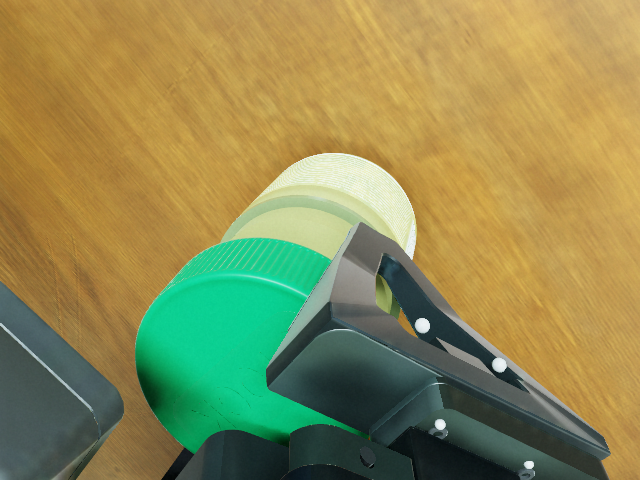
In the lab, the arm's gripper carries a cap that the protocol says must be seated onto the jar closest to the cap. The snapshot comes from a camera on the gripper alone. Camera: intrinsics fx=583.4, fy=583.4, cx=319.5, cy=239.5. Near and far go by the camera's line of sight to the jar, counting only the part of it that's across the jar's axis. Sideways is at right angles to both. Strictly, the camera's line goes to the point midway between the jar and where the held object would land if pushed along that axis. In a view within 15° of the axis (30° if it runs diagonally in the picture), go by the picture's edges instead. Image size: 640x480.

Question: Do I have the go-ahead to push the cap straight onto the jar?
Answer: Yes. It's lined up and straight, so guide it straight on.

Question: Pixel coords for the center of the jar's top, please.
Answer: [296, 304]

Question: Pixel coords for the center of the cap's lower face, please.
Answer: [273, 344]

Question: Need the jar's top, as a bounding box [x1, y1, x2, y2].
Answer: [210, 217, 388, 381]

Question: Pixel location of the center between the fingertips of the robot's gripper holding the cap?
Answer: [312, 314]

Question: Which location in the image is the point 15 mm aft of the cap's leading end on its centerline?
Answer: [256, 375]

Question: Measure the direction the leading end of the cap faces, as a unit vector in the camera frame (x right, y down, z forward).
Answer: [0.22, -0.40, 0.89]

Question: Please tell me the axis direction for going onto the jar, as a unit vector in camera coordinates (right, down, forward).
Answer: [0.23, -0.38, 0.89]

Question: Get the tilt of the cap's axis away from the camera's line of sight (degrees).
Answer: 38

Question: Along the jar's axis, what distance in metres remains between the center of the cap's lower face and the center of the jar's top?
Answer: 0.0240 m

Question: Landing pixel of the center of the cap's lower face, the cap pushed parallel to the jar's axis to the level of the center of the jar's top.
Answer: [295, 303]
